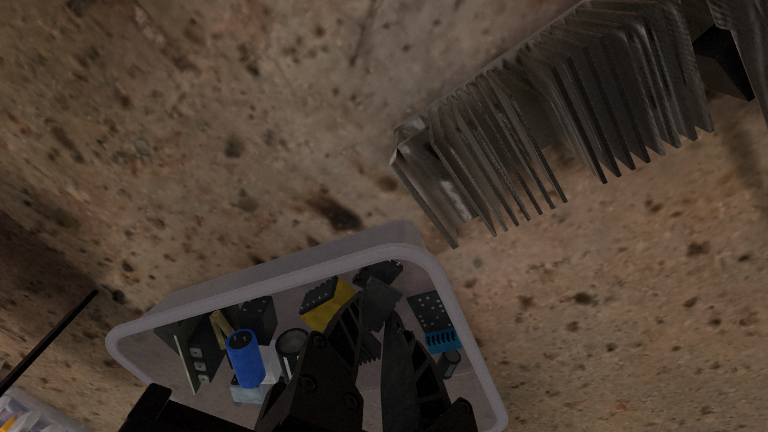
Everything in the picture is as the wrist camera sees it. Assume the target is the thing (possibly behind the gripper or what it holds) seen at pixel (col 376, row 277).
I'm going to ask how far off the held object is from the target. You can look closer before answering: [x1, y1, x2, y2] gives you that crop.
[290, 220, 420, 350]
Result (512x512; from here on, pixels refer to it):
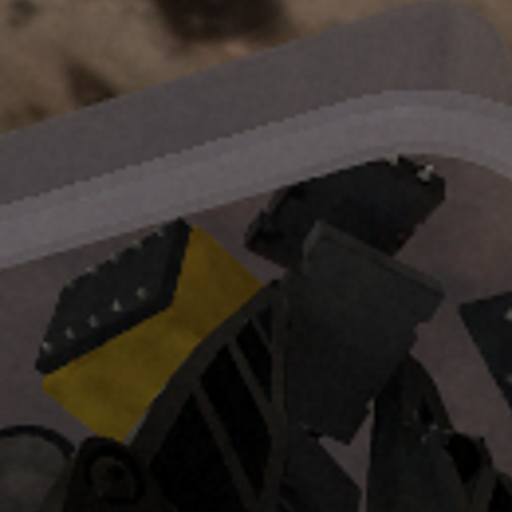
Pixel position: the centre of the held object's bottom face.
[331, 325]
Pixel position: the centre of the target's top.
[341, 225]
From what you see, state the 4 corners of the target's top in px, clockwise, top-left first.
[329, 138], [446, 200], [353, 304], [241, 249]
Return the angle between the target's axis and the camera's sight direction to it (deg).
43°
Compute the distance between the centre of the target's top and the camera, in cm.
20.7 cm
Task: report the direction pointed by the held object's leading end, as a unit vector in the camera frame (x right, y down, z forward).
[-0.12, -0.25, 0.96]
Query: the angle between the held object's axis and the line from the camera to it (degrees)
29°
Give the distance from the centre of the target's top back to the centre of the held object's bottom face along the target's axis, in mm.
18.2 mm
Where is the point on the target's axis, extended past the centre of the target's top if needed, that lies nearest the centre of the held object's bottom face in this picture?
[330, 316]
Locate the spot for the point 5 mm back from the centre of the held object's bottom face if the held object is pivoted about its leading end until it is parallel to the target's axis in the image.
[328, 352]
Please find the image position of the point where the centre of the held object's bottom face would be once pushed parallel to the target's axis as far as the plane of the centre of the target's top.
[343, 233]
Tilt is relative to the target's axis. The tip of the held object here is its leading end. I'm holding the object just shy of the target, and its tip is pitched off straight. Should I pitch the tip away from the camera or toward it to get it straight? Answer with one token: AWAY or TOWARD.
TOWARD
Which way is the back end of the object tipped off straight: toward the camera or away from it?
The back end is tipped toward the camera.
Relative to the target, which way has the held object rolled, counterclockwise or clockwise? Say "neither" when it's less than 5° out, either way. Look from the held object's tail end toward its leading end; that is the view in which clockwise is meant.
neither
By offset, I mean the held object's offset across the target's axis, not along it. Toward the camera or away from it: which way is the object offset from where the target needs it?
Away
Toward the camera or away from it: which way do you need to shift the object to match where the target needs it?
Toward
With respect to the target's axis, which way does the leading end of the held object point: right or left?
Left
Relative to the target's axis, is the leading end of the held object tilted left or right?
Left
